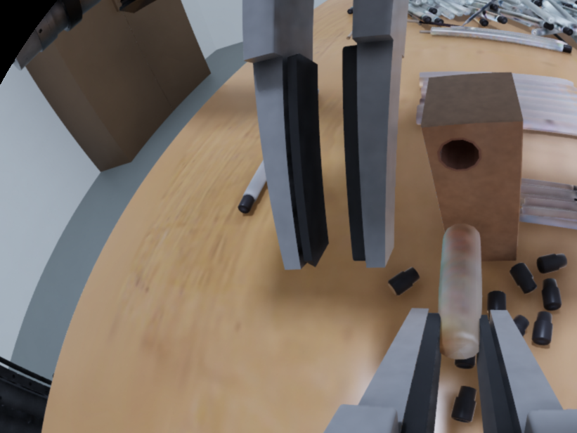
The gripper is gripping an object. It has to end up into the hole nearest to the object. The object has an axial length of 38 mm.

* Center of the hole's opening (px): (459, 155)
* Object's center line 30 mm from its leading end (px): (459, 319)
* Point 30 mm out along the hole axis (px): (458, 226)
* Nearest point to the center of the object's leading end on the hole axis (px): (458, 215)
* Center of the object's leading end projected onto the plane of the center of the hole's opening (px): (462, 174)
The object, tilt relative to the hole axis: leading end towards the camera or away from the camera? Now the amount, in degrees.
Away, 12.0 degrees
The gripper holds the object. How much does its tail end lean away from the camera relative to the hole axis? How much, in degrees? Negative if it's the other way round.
-12.0
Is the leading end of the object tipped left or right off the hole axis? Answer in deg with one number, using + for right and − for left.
0.4
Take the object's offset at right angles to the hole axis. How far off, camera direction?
8.6 mm too far from the camera.
